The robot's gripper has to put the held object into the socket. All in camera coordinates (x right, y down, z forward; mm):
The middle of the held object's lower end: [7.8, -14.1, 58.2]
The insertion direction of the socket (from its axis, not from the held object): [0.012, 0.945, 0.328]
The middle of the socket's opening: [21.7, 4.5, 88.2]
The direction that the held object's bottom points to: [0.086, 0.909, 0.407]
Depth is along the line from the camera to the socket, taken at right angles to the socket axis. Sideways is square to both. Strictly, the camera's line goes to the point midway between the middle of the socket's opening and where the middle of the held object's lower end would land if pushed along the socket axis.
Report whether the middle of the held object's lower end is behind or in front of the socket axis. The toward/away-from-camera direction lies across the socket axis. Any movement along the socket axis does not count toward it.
in front
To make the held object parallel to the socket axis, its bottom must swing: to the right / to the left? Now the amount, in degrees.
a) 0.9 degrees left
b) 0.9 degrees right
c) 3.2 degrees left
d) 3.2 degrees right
c
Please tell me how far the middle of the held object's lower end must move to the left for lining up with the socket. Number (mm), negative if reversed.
-8.9
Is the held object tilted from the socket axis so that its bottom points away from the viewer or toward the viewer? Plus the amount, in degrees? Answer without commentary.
away, 5.8 degrees
